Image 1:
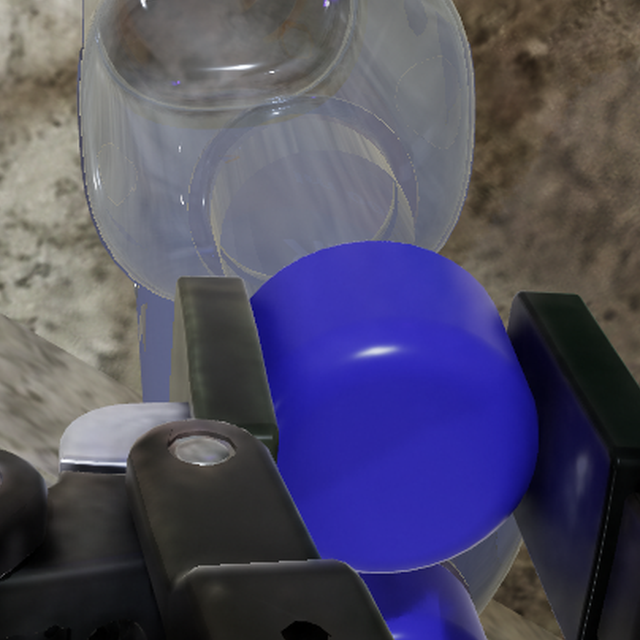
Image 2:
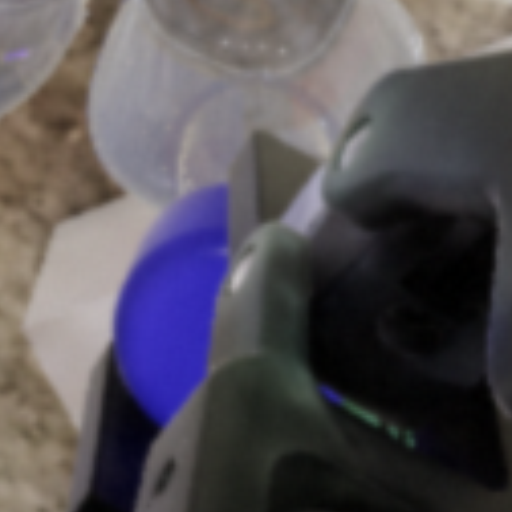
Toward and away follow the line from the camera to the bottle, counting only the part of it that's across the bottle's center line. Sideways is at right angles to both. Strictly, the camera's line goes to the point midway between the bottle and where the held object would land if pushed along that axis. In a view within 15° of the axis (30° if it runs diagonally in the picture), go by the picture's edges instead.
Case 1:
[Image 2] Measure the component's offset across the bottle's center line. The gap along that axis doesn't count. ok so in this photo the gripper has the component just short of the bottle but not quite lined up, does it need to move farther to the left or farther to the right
farther to the right
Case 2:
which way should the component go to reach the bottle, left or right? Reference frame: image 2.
right
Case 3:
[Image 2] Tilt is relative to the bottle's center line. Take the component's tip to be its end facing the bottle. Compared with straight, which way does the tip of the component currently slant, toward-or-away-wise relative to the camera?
Away from the camera
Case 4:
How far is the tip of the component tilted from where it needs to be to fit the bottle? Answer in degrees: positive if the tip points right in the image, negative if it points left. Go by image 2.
+5°
